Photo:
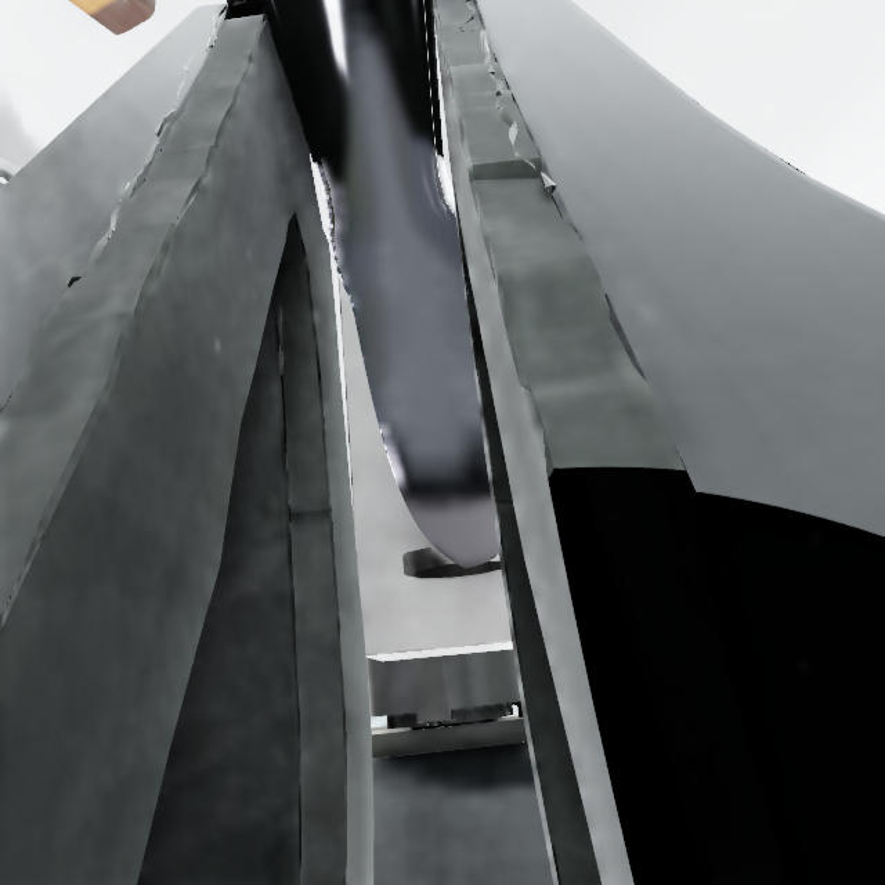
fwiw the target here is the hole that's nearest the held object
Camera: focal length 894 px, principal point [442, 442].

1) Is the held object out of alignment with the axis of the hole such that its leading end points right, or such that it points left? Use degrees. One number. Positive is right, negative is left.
1

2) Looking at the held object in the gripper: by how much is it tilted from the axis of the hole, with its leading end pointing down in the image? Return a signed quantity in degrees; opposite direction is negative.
8

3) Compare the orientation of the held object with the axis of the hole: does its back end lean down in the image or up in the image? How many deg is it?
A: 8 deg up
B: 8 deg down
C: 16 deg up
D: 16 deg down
A

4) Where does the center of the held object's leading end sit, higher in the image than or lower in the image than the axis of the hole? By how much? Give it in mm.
Lower, 1.2 mm

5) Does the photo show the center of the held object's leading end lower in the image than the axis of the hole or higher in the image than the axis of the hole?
Lower
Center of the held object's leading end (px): [471, 565]
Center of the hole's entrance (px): [458, 559]
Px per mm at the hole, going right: 5.2
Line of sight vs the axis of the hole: 8 deg
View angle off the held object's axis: 15 deg
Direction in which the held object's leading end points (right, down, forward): [0.07, 0.39, 0.92]
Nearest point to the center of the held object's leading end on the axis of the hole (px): [458, 559]
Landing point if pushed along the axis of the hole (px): [471, 565]
